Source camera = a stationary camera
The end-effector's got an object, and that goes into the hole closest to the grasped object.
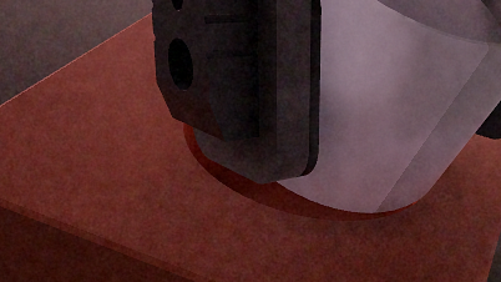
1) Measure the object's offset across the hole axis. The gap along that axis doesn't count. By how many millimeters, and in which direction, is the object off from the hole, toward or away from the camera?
2.4 mm toward the camera

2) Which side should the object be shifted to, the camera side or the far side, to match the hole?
The far side, 2.4 mm.

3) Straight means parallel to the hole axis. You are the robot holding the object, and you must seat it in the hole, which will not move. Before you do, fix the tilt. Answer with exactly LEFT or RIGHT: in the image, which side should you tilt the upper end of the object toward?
LEFT

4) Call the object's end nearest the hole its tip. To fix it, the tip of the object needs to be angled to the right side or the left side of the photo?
It needs to be angled to the right side.

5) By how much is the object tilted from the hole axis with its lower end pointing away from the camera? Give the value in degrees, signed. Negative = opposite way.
9

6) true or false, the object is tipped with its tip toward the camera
false

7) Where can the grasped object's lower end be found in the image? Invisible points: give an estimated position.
(333, 125)

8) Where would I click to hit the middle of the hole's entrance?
(312, 142)

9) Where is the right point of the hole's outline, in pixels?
(433, 173)

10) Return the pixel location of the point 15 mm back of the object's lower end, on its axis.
(367, 56)

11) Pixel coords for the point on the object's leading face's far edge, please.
(350, 62)

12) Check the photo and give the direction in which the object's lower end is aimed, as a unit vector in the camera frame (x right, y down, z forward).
[-0.41, 0.60, 0.69]

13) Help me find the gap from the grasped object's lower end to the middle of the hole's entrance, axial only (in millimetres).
5.6

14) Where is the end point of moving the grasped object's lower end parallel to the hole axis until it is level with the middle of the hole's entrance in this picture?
(326, 153)

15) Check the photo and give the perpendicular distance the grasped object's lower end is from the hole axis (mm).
3.7
